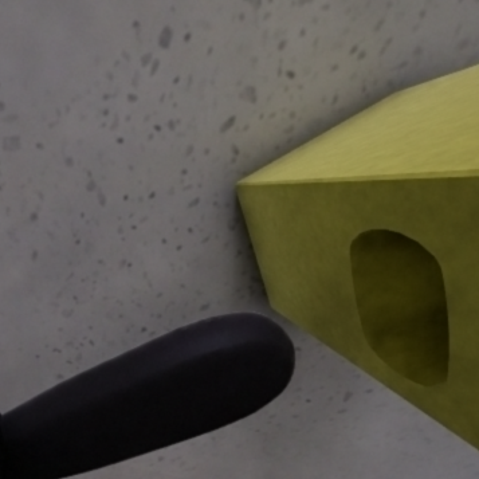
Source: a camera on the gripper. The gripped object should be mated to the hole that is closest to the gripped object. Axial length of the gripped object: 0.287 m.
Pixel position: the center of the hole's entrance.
(394, 310)

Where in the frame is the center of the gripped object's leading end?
(290, 340)

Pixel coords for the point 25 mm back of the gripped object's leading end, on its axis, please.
(193, 379)

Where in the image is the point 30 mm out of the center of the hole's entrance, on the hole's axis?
(234, 375)

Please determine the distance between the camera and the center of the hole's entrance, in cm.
8.4 cm

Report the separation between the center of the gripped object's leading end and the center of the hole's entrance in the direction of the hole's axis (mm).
13

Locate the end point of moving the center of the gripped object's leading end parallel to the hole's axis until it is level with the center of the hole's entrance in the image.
(345, 317)

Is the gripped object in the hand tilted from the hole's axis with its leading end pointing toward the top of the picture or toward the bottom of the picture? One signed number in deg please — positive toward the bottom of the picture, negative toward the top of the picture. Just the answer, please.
1

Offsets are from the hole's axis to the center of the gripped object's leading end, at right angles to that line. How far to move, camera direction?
18 mm toward the camera.

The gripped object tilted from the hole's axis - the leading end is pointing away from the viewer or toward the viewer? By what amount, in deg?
1 degree toward
